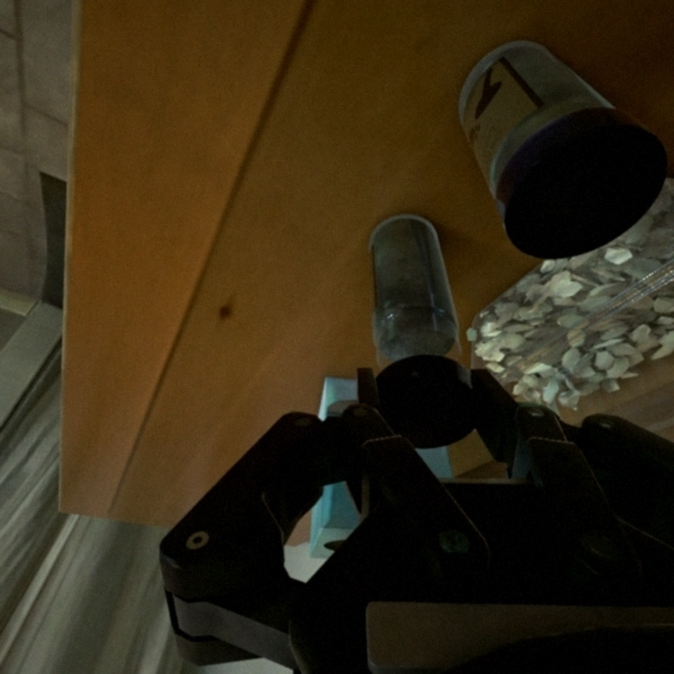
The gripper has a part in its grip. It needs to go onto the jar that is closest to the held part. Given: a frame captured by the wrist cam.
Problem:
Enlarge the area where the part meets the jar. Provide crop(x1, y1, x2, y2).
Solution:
crop(330, 280, 510, 460)
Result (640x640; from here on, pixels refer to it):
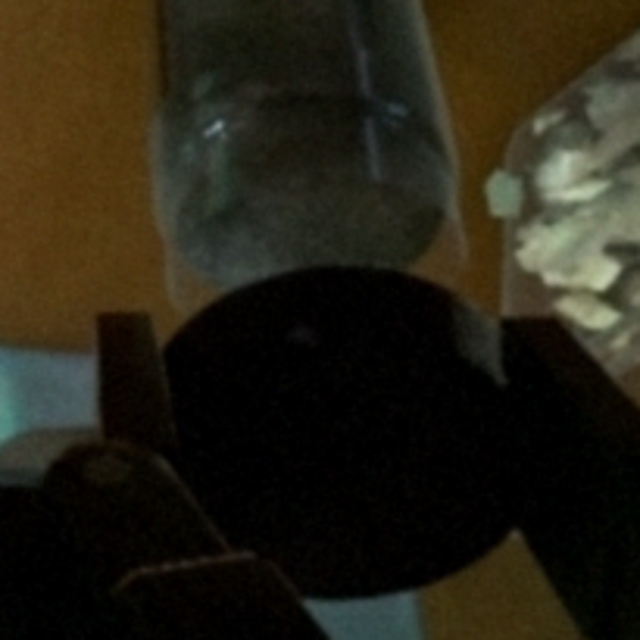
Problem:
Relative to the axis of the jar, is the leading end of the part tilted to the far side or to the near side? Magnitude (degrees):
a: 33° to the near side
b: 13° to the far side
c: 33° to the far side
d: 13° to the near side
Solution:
b
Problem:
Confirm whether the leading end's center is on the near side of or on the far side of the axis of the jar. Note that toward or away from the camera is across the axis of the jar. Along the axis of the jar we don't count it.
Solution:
near side
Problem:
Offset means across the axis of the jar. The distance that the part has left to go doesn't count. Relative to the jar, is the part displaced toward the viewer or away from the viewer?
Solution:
Toward the viewer
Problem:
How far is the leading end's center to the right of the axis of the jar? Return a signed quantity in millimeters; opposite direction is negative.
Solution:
-0.5
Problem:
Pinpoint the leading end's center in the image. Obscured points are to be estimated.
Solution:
(329, 403)
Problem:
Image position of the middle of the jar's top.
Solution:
(308, 225)
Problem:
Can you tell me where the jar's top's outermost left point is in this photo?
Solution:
(174, 243)
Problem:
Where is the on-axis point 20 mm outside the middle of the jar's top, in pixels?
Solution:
(325, 347)
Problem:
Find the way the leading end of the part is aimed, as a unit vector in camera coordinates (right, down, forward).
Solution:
[0.07, -0.61, 0.79]
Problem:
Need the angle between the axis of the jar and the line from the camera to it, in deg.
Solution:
52
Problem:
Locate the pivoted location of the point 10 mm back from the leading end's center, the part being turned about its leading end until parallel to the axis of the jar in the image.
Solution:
(339, 476)
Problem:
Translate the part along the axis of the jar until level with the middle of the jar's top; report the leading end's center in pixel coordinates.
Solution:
(303, 216)
